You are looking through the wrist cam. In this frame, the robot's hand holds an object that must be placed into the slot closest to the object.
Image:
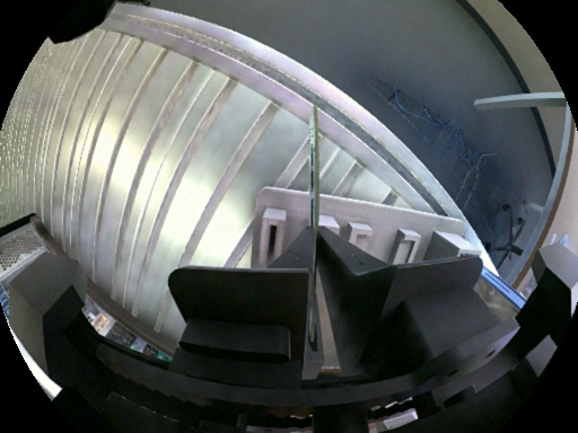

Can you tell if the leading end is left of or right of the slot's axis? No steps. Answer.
Left
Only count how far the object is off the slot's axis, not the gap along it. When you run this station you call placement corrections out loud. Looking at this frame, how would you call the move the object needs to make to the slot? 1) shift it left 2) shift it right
2
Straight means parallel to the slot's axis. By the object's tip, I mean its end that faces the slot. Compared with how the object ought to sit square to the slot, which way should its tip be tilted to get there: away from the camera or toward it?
Away from the camera
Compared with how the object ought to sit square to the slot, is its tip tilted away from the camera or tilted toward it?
Toward it
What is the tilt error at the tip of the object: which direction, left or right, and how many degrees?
Right, 10°
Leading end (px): (310, 326)
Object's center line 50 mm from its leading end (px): (313, 262)
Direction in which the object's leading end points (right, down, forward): [0.02, 0.98, 0.22]
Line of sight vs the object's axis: 47 degrees
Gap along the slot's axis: 7.4 mm
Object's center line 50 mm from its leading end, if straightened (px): (327, 267)
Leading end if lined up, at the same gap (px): (314, 326)
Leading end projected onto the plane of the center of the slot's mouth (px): (308, 332)
